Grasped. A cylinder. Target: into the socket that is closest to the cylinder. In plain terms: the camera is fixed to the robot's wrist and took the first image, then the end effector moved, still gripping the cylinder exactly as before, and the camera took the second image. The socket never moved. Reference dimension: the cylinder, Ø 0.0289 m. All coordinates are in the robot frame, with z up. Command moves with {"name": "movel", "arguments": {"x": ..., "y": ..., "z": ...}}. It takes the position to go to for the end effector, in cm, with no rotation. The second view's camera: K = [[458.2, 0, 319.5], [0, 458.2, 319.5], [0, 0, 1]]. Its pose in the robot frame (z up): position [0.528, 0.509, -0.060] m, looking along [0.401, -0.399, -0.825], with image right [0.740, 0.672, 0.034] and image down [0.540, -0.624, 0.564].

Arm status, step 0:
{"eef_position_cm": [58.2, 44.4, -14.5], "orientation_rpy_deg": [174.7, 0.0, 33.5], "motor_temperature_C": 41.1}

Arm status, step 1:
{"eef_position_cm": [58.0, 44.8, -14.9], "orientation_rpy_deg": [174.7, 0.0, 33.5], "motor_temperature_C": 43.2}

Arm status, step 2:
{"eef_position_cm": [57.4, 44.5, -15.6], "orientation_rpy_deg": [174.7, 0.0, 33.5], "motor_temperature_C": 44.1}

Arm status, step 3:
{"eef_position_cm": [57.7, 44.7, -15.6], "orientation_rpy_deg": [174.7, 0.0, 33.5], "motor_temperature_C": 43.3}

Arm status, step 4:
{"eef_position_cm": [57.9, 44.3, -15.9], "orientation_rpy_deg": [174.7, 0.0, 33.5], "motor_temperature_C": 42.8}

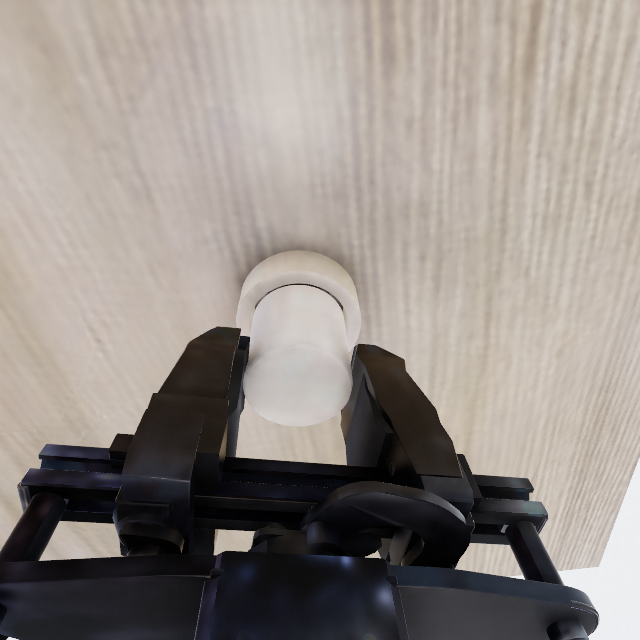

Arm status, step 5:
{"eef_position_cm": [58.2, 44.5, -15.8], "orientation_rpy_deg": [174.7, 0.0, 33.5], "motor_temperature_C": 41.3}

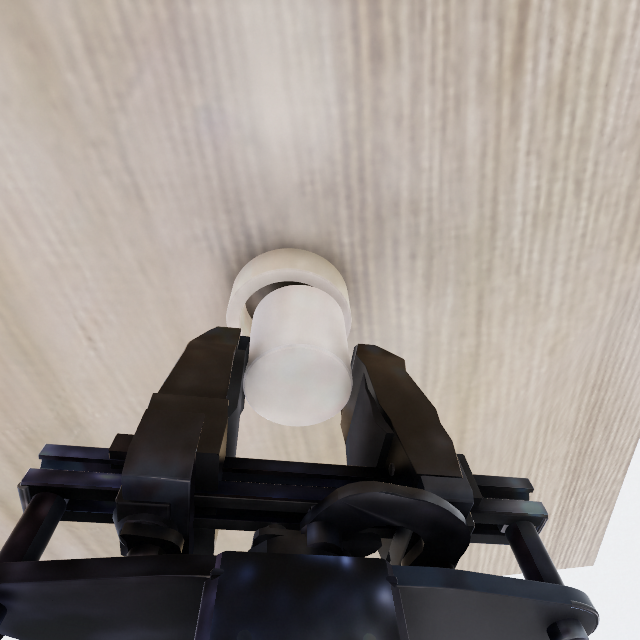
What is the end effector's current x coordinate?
58.2

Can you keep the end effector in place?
{"name": "movel", "arguments": {"x": 58.2, "y": 44.5, "z": -15.8}}
